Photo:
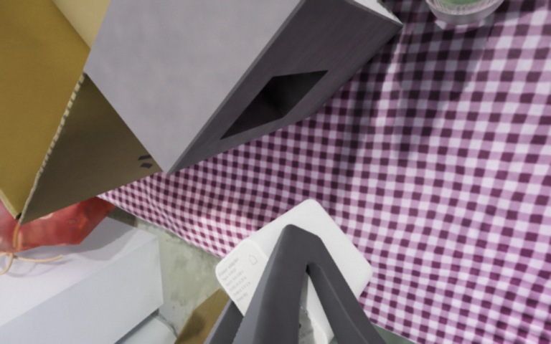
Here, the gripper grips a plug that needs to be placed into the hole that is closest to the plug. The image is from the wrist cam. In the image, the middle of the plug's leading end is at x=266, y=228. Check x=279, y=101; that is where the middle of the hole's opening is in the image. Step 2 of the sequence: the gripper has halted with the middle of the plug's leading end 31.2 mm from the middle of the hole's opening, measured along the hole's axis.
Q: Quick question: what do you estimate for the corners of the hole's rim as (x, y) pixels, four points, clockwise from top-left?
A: x=272, y=76, x=329, y=69, x=284, y=117, x=218, y=140

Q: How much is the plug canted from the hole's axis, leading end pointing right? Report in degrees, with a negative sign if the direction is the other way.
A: 0

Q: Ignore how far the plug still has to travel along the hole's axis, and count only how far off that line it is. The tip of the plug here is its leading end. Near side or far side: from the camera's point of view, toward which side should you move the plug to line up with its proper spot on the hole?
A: Near side

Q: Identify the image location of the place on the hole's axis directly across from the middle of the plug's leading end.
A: x=338, y=171

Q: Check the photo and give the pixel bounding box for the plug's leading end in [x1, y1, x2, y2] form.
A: [212, 195, 310, 268]

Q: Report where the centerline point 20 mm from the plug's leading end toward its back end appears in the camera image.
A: x=299, y=271

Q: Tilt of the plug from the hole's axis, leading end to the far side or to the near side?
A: Far side

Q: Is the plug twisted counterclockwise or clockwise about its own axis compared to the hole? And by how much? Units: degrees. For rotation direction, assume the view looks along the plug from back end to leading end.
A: 1 degree counterclockwise
